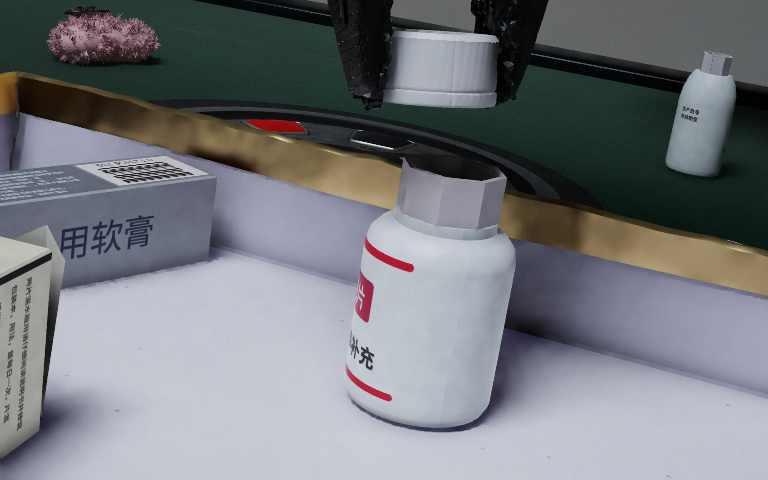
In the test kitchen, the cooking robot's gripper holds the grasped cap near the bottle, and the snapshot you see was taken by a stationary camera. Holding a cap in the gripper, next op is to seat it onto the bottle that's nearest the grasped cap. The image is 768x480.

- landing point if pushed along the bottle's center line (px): x=418, y=165
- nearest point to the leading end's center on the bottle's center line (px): x=466, y=103

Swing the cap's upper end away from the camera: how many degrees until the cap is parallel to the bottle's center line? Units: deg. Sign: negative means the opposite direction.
-6
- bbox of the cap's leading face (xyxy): [362, 94, 495, 108]

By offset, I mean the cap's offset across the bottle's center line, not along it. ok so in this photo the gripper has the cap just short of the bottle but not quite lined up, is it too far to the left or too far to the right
too far to the left

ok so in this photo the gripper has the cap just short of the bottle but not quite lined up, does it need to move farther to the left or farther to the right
farther to the right
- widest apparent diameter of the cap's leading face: 134 px
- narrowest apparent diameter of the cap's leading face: 11 px

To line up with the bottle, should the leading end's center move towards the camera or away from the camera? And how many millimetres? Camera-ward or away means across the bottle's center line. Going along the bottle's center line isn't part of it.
away, 4.5 mm

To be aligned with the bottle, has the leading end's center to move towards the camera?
no
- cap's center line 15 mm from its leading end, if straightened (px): x=440, y=34

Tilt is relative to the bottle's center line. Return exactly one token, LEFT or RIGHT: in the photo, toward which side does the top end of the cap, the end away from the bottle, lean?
LEFT

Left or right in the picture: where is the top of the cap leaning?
Left
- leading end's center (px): x=429, y=101
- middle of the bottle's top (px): x=454, y=167
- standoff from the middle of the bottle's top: 15.1 mm
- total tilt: 8°
